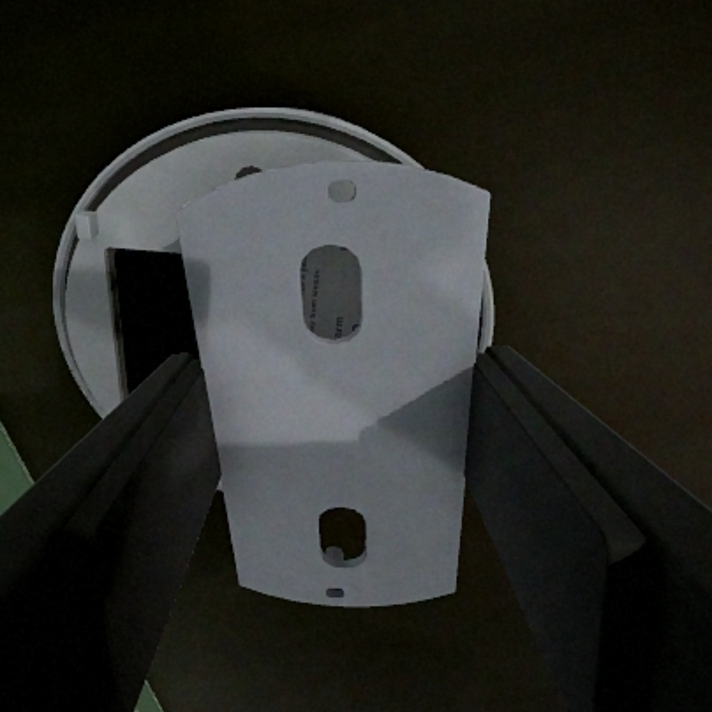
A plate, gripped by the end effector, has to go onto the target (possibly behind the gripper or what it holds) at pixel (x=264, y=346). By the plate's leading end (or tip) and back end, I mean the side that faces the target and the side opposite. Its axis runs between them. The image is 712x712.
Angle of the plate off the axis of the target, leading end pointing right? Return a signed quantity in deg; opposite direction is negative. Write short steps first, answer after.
Leading end at [336, 411]
10 mm back along its center line: [337, 452]
If it were straight, that would be at [338, 453]
The difference has a component of 0.4 px left
At about 6.35 px/mm, that's 0.4 / 6.35 = 0.1 mm
Its back end leans asin(0.1 / 10) = 1° that way, so its leading end points right
=> 1
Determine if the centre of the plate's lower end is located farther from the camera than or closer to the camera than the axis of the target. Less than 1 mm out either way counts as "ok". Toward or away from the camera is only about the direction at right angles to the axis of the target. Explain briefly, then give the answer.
Leading end at [336, 411], target at [264, 346]
Gap along the axis ≈ 23.8 mm
Pushed straight on, it lands at [334, 342]
Its miss has a component of 11.5 px closer to the camera
Scale that way ≈ 3.81 px/mm
Offset = 11.5 / 3.81 = 3.0 mm
=> closer
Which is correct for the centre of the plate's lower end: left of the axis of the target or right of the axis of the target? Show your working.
Leading end at [336, 411], target at [264, 346]
Gap along the axis ≈ 23.8 mm
Pushed straight on, it lands at [334, 342]
Its miss has a component of 69.2 px right
Scale that way ≈ 4.43 px/mm
Offset = 69.2 / 4.43 = 15.6 mm
=> right
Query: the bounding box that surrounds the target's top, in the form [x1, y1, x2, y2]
[63, 137, 475, 495]
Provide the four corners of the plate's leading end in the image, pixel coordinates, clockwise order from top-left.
[327, 212], [355, 212], [343, 553], [324, 552]
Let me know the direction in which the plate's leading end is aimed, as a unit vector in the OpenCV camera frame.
[0.08, -0.39, 0.92]
